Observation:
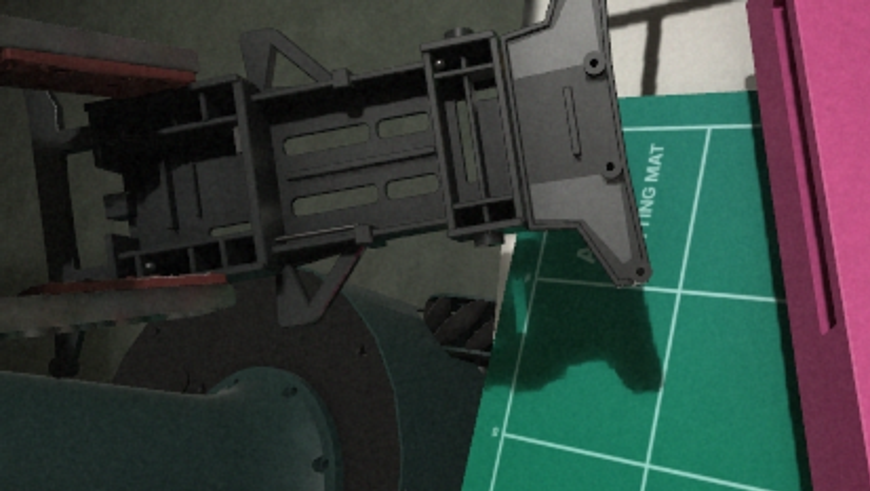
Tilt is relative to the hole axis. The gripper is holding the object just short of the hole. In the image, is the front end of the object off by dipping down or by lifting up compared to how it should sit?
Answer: up
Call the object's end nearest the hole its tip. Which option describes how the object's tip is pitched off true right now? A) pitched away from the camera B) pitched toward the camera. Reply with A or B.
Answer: B
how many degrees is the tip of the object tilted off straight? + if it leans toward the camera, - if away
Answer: +8°
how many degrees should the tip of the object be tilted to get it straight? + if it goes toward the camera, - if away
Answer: -8°
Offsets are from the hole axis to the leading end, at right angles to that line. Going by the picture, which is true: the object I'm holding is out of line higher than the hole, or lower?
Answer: higher
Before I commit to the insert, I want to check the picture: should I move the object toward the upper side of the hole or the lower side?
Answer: Move it toward the lower side in the picture.
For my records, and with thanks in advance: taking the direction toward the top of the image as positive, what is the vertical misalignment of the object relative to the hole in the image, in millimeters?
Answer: +9.6 mm
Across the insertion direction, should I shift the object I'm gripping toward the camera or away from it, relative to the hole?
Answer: I should shift it toward the camera.
